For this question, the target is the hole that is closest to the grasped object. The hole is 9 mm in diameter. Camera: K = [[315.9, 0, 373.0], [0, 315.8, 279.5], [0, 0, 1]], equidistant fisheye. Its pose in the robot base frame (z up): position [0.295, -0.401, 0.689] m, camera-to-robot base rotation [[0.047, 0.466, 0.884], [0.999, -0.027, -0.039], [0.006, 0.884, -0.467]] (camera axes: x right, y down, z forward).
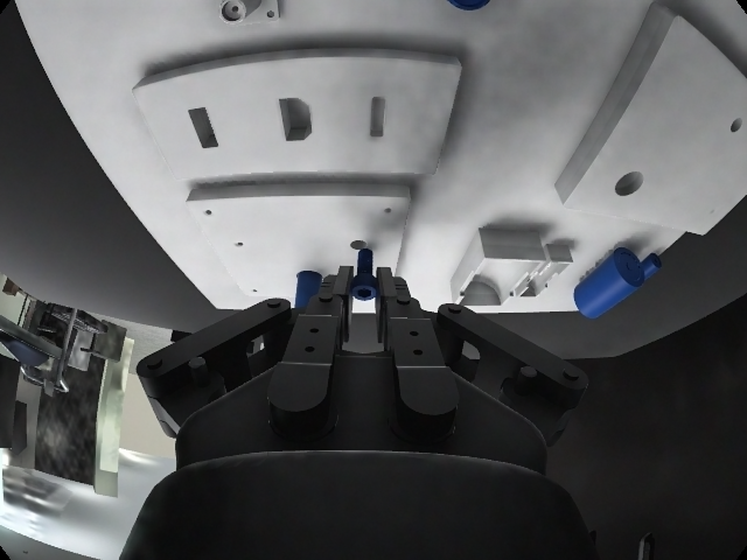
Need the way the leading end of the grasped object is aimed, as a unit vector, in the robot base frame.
[0.22, 0.00, -0.97]
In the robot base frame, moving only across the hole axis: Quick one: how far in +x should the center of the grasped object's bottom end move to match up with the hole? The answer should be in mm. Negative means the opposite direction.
-4.4
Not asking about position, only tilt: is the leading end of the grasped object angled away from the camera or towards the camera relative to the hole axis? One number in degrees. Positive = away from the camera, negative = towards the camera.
+13
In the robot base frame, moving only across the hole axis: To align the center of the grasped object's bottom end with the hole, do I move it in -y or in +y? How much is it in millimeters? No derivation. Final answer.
3.4 mm -y
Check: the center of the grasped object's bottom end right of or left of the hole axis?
right
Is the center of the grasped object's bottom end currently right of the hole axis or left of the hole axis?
right
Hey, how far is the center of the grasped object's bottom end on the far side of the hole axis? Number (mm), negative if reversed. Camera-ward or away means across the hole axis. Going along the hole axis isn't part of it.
+4.1
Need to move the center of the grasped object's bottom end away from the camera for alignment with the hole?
no
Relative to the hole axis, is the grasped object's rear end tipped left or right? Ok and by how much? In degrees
1° left
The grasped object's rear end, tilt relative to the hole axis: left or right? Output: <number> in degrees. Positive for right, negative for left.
-1
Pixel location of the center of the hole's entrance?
[358, 245]
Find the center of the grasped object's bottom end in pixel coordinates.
[365, 253]
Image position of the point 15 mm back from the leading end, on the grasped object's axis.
[364, 273]
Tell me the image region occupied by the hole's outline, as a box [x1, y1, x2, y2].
[350, 240, 367, 249]
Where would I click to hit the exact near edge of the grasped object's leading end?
[365, 247]
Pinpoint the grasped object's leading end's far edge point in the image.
[365, 258]
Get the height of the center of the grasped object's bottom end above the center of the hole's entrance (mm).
2.4
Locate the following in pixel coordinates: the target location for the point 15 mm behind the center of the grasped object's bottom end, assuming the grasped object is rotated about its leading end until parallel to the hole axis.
[365, 276]
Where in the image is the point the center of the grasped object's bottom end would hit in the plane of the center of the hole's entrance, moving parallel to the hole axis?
[365, 249]
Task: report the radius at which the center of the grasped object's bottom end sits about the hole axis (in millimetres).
5.5
